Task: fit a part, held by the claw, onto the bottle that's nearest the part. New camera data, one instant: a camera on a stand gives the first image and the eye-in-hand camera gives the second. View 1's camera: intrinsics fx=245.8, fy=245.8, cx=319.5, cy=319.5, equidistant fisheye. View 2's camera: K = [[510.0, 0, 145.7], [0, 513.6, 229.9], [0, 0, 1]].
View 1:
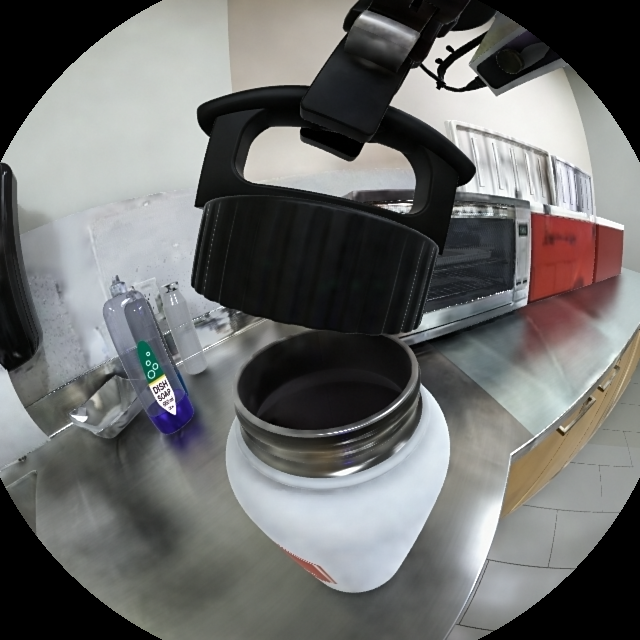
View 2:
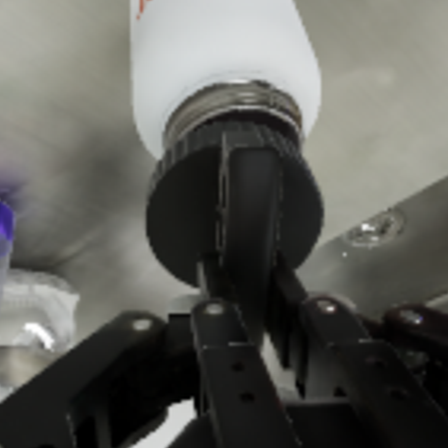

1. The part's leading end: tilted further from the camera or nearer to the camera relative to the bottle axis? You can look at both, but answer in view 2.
further
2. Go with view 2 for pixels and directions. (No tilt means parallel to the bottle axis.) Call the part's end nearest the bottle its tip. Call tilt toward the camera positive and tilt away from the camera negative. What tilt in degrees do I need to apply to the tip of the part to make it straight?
+21°
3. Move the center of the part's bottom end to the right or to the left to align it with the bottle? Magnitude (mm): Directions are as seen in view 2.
6 mm right
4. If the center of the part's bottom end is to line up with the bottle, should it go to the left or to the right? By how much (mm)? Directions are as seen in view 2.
6 mm right
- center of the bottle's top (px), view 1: (322, 363)
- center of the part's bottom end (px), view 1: (307, 293)
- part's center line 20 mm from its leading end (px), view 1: (320, 228)
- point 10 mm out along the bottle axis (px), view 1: (317, 335)
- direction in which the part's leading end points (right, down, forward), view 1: [-0.20, 0.94, 0.27]
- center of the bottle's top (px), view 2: (236, 160)
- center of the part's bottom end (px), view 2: (228, 199)
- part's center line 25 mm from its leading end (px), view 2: (234, 231)
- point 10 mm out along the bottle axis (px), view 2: (239, 177)
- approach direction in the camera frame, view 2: [-0.03, -0.79, 0.61]
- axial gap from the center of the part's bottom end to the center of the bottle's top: 22 mm
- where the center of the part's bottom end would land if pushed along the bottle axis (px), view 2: (222, 162)
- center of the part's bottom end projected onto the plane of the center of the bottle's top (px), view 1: (317, 355)
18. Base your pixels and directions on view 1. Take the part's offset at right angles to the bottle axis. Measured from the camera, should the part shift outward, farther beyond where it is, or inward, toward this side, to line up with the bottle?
Inward
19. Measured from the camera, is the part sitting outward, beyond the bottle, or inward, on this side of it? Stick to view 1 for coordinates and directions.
Outward
